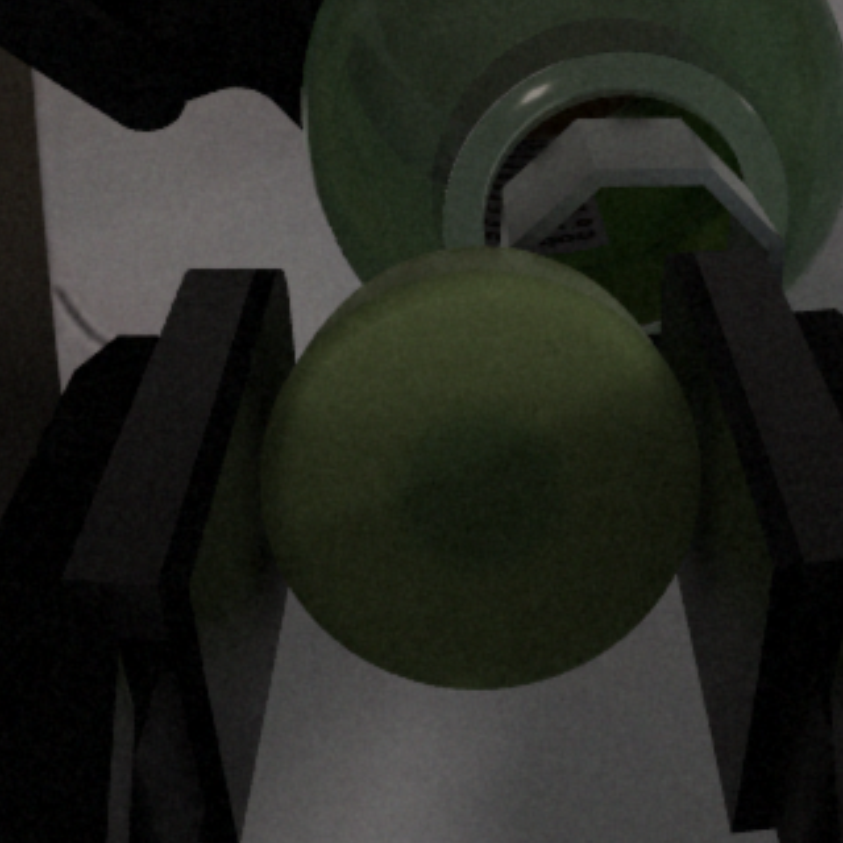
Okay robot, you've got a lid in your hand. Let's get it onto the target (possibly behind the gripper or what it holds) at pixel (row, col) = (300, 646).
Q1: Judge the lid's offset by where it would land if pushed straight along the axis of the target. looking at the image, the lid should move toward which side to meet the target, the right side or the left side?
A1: the right side

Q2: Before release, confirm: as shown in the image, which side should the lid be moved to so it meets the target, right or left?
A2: Right

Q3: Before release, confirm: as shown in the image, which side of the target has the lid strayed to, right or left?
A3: Left

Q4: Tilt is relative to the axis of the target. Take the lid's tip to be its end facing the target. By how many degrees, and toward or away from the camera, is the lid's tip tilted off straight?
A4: 17 degrees, away from the camera.

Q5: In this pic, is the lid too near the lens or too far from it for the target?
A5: Too far
